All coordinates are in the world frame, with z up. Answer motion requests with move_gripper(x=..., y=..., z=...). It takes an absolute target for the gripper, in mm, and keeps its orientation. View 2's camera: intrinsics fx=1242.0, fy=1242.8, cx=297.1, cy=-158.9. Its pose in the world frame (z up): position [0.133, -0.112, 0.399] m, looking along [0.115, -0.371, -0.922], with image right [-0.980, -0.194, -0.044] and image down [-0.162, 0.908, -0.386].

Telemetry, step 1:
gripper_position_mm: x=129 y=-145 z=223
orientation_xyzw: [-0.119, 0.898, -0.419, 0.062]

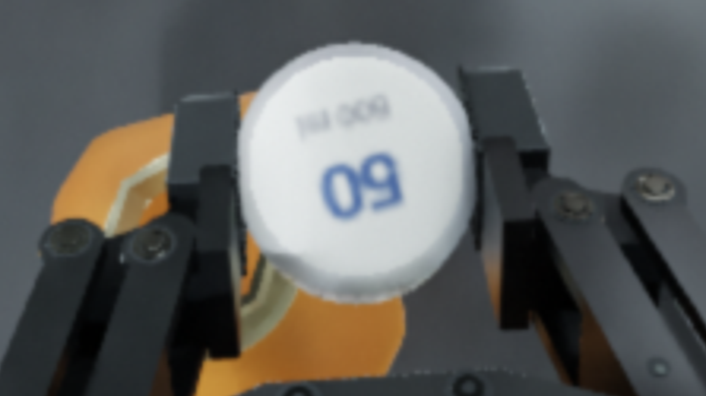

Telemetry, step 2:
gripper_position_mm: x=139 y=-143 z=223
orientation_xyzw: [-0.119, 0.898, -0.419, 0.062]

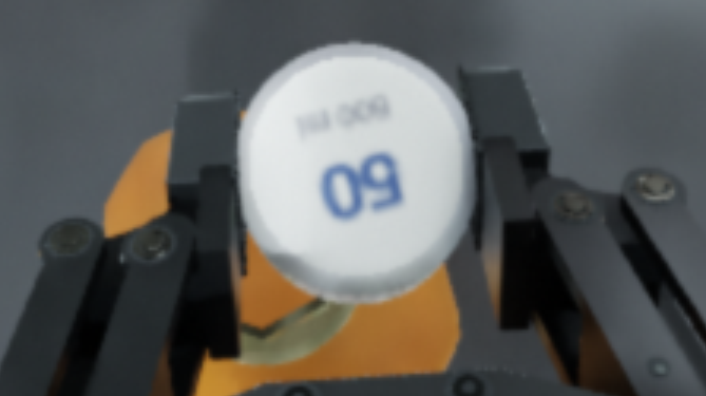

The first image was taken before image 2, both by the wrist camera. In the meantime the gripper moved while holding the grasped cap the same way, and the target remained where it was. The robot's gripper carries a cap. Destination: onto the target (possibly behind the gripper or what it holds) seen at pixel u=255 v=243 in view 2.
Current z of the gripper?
223 mm
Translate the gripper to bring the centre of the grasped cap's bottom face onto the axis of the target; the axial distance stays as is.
move_gripper(x=152, y=-133, z=223)
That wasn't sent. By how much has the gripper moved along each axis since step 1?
x=10 y=2 z=0
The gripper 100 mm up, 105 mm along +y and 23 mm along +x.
move_gripper(x=162, y=-38, z=323)
